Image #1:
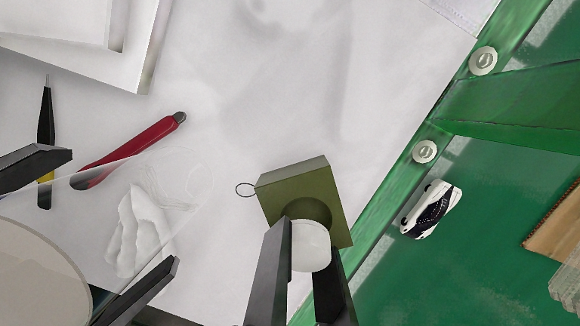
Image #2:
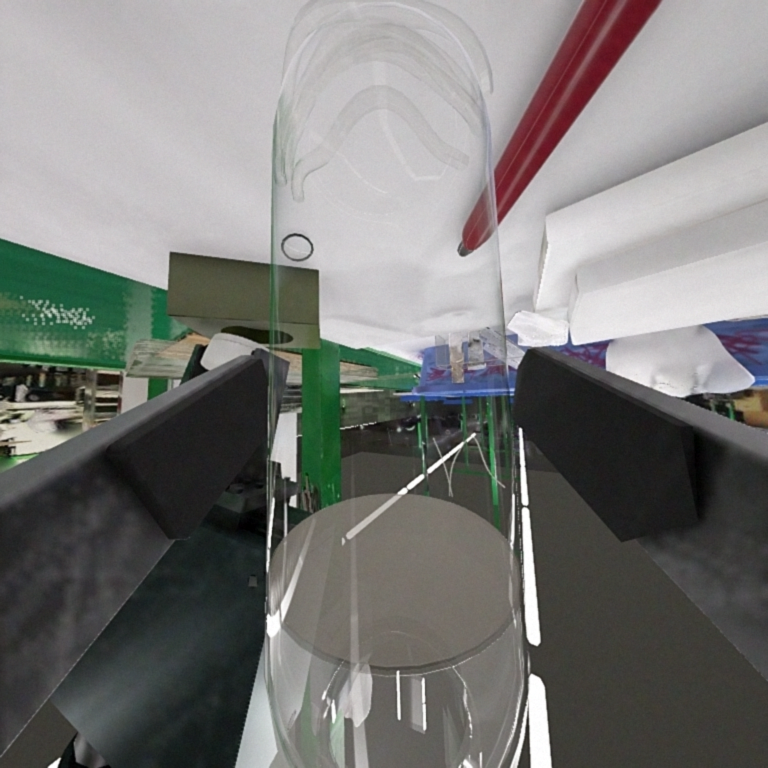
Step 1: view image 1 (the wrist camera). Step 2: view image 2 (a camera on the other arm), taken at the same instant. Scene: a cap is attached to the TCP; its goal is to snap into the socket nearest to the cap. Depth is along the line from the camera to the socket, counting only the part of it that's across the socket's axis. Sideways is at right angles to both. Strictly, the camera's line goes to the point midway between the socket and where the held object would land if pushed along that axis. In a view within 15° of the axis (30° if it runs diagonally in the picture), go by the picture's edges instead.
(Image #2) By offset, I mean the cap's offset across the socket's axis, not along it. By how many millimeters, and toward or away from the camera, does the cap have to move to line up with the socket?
2.3 mm away from the camera.
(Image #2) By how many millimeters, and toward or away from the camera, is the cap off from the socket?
2.3 mm toward the camera.
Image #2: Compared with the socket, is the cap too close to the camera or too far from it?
Too close
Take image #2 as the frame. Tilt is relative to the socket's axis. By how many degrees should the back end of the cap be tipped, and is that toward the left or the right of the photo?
18°, toward the right.
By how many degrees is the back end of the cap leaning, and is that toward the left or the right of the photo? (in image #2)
18°, toward the left.
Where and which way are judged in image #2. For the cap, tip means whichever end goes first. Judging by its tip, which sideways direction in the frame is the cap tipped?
Right
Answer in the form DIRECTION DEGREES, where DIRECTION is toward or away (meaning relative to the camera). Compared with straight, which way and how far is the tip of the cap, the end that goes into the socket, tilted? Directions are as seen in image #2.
away 6
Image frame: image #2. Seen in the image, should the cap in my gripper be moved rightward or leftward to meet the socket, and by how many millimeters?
Rightward, 6.1 mm
